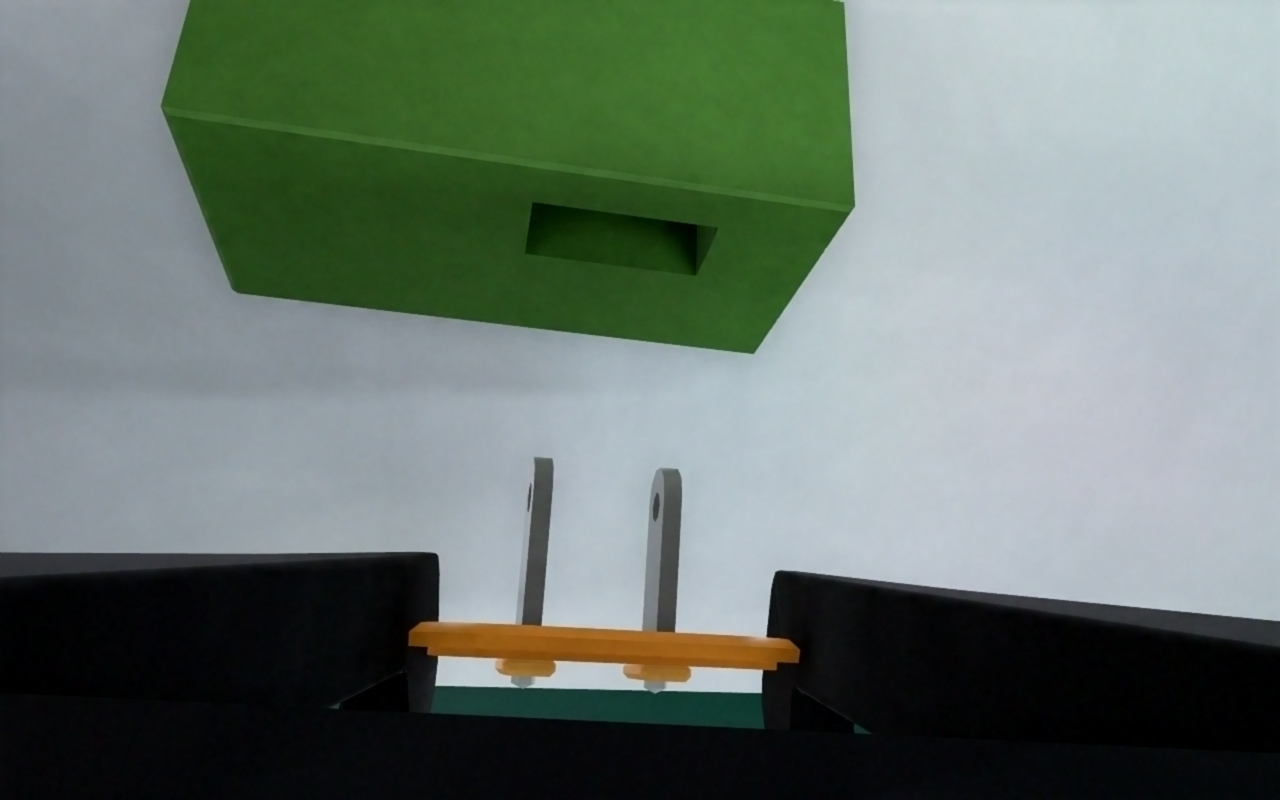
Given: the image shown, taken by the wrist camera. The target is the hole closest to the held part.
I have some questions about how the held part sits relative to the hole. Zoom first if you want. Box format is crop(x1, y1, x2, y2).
crop(240, 40, 900, 700)
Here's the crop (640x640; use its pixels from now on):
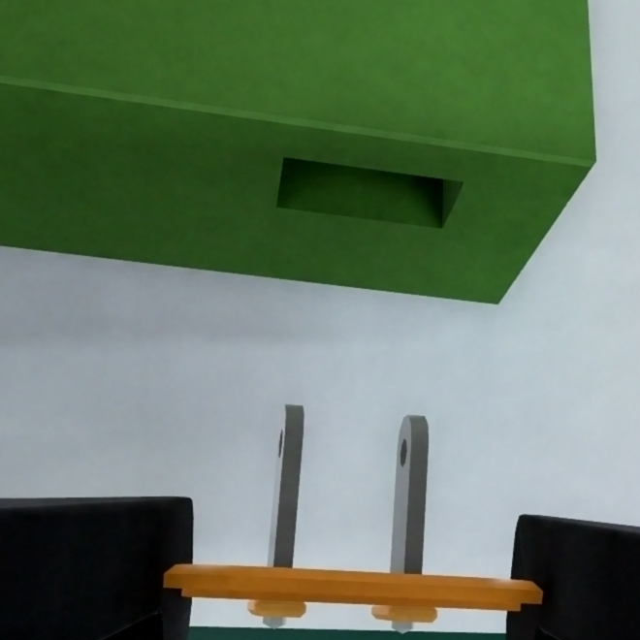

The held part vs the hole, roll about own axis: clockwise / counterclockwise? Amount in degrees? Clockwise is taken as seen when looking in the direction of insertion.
2 deg clockwise

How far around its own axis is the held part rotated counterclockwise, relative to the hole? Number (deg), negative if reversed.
-2

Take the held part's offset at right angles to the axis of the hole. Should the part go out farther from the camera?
No

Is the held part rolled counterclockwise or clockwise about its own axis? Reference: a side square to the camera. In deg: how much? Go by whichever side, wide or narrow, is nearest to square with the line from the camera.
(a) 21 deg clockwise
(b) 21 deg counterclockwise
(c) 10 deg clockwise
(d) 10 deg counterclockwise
c

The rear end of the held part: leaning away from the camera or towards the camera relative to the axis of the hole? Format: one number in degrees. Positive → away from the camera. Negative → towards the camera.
8

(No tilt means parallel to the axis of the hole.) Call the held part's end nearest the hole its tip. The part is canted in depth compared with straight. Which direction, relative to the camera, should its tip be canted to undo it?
Away from the camera

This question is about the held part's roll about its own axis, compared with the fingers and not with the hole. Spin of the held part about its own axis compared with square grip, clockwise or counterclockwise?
clockwise

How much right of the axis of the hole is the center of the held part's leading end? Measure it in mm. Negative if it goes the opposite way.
-0.2

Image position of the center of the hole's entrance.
x=367, y=195

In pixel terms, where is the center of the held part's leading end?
x=354, y=411

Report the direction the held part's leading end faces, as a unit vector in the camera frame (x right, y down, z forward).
[0.04, -0.97, 0.25]

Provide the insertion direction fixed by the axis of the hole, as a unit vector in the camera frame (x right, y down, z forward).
[0.04, -0.92, 0.39]

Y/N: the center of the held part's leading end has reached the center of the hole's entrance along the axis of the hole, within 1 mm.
no

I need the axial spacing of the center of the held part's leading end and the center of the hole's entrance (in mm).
18.7

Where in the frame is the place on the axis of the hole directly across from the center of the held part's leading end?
x=357, y=373

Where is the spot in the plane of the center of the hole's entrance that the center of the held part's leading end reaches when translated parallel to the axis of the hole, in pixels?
x=363, y=246

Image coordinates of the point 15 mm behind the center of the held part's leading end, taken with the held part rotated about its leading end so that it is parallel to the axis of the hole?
x=345, y=562

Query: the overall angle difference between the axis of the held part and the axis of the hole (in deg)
8
